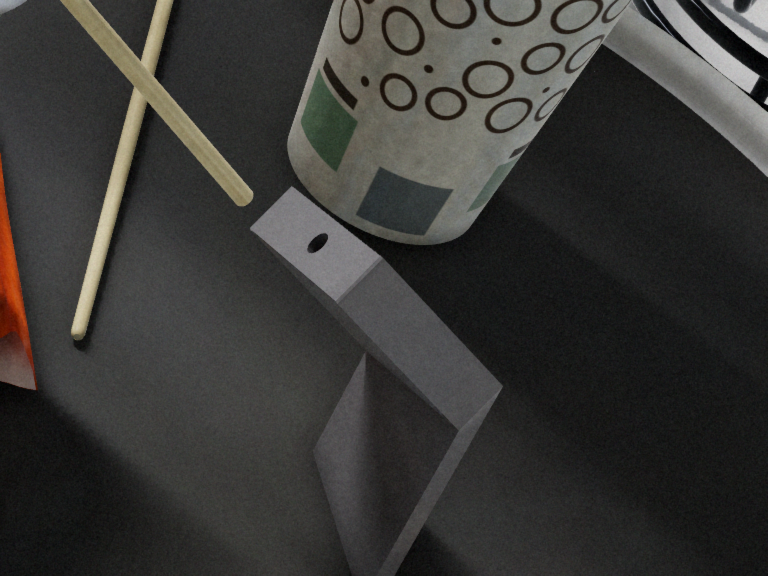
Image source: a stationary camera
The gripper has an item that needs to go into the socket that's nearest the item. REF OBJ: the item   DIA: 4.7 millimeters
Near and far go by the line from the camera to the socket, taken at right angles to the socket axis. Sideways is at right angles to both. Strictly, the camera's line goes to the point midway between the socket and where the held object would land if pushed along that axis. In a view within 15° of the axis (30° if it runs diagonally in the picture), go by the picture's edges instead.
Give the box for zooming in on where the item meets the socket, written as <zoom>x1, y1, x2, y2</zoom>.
<zoom>140, 100, 390, 350</zoom>
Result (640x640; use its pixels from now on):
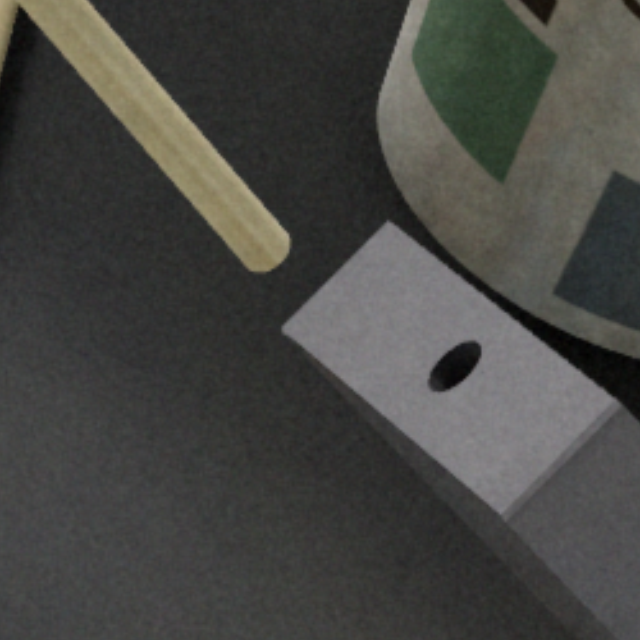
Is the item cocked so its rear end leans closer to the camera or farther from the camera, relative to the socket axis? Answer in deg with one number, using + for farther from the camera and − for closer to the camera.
-2.7
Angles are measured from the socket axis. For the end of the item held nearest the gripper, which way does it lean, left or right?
right
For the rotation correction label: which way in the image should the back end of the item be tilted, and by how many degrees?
Left, 2.6°
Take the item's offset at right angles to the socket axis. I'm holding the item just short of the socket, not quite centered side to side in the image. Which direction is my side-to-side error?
Leftward.
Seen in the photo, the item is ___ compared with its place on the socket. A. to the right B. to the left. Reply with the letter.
B
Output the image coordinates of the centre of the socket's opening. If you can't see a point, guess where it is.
(454, 366)
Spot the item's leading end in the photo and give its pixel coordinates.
(272, 256)
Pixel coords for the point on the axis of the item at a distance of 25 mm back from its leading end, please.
(111, 70)
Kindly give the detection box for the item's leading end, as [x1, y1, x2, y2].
[251, 237, 294, 276]
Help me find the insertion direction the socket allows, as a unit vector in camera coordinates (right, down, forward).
[0.60, 0.63, 0.49]
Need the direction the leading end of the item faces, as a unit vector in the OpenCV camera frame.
[0.55, 0.65, 0.53]
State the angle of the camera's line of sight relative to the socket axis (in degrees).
62.0°
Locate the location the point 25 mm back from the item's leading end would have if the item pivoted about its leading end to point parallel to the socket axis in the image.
(98, 74)
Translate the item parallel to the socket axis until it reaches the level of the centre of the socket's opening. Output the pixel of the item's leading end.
(414, 405)
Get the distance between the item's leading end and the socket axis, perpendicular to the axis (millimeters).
5.1 mm
